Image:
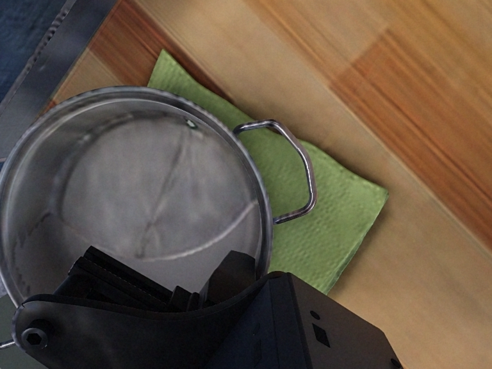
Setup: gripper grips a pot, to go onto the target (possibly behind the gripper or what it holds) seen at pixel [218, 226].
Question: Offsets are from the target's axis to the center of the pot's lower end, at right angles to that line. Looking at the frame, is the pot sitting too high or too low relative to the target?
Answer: Too high
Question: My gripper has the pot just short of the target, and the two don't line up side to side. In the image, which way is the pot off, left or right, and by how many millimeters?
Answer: Left, 23.2 mm
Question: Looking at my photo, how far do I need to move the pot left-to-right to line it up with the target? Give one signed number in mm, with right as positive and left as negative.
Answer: +23.2 mm
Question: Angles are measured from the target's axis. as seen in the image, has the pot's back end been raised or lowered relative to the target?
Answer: it's been raised.
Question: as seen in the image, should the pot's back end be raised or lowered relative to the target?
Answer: it should be lowered.
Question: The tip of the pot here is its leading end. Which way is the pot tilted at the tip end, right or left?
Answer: Left
